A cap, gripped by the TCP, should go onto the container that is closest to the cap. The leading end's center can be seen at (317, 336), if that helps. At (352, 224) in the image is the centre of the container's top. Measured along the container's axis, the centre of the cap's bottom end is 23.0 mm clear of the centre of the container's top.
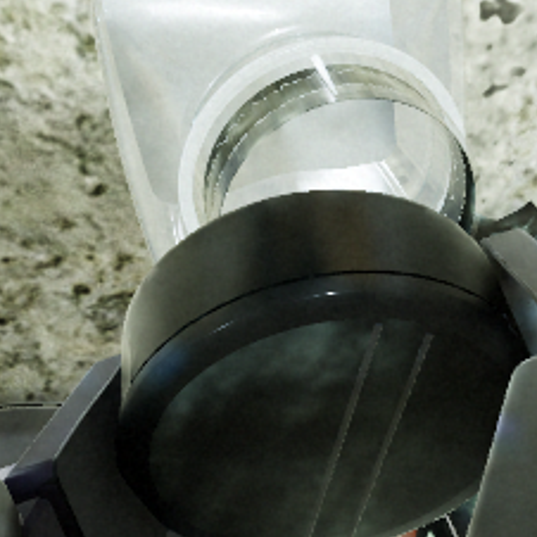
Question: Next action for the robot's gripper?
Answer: Tilt the cap's rear end 8 degrees right and 6 degrees toward the camera, pivoting on its leading end. Shift the cap 12.6 mm right. Then push it straight on.
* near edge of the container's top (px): (300, 103)
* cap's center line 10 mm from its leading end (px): (327, 389)
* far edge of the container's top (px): (395, 322)
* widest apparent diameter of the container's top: 283 px
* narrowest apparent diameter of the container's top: 234 px
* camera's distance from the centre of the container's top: 13.6 cm
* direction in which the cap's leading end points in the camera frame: [-0.18, -0.62, 0.76]
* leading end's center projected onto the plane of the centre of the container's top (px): (285, 254)
